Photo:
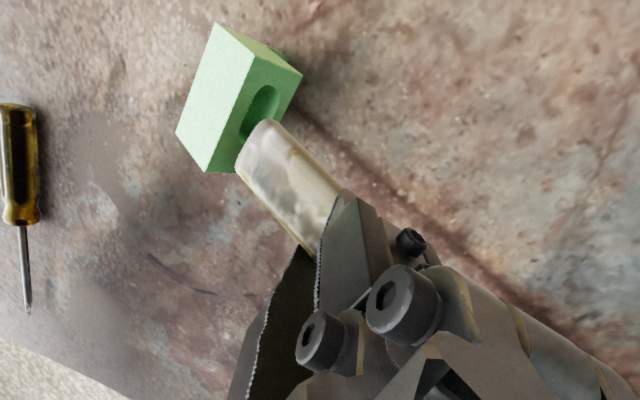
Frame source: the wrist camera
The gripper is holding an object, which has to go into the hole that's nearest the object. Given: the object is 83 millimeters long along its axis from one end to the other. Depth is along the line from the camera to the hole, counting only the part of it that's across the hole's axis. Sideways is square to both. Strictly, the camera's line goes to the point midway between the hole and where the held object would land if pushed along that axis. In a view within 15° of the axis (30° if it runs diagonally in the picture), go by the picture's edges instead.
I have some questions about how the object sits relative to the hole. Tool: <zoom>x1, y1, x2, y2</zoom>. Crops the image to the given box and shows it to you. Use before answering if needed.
<zoom>170, 30, 370, 230</zoom>
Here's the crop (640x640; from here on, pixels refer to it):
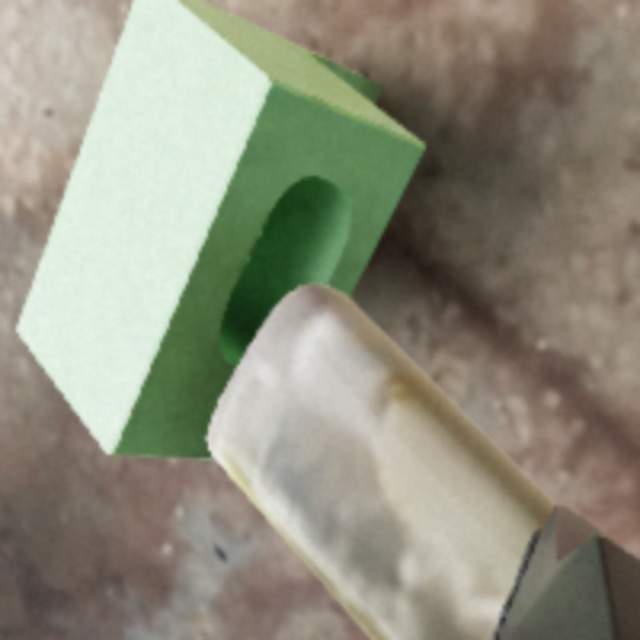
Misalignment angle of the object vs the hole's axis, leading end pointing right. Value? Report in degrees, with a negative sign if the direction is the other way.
-0.4
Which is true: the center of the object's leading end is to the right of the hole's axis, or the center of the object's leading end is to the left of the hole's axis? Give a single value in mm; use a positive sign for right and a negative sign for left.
-8.6
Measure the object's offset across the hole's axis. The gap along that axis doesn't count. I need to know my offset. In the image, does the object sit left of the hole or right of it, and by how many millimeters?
Left of it, 8.6 mm
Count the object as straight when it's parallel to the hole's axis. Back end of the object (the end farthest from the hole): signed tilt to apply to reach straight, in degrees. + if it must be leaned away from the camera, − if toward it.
-7.3°
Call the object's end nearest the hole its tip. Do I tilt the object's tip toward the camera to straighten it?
No.
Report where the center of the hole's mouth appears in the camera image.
(285, 278)
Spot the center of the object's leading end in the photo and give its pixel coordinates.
(268, 369)
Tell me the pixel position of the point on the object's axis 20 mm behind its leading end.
(379, 486)
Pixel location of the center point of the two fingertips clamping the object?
(513, 598)
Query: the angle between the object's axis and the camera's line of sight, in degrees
54.7 deg
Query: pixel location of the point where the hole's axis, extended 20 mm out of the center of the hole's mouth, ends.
(379, 372)
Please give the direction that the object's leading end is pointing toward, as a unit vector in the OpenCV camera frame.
[-0.65, -0.67, 0.35]
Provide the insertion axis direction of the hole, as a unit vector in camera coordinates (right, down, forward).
[-0.61, -0.64, 0.46]
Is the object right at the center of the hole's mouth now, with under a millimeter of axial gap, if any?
no
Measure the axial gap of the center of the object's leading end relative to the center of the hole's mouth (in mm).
11.9 mm
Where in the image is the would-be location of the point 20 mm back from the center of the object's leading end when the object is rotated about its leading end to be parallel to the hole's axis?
(369, 478)
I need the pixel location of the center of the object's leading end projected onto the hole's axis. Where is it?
(339, 332)
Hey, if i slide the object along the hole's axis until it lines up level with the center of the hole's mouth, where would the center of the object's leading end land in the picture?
(216, 312)
